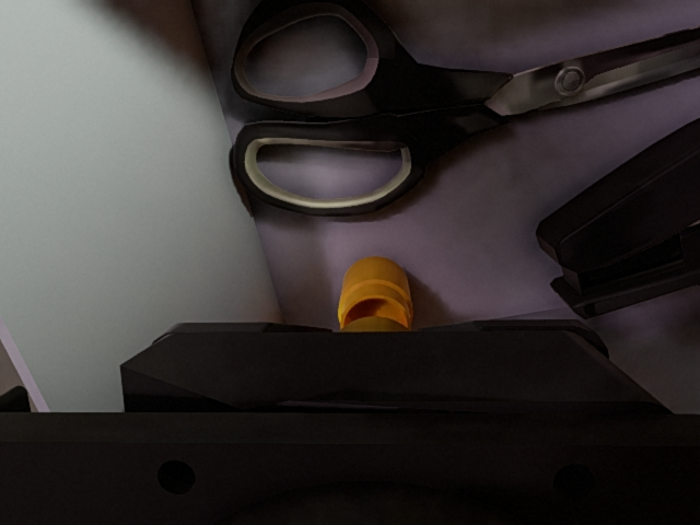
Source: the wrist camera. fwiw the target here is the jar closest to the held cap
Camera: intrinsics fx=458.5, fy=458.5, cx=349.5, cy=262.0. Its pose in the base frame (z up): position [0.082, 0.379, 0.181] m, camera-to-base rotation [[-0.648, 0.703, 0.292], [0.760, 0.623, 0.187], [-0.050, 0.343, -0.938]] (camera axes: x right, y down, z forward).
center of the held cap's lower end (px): (375, 358)
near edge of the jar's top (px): (375, 294)
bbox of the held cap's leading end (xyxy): [328, 316, 422, 399]
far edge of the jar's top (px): (375, 358)
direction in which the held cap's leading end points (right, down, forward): [0.05, -0.31, 0.95]
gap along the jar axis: 20 mm
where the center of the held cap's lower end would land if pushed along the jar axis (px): (375, 328)
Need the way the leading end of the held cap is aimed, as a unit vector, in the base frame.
[0.03, 0.03, -1.00]
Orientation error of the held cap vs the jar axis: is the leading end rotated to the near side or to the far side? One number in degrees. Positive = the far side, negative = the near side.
2
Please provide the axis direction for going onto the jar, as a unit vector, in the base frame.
[0.00, 0.00, -1.00]
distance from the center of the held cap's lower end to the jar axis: 0 mm
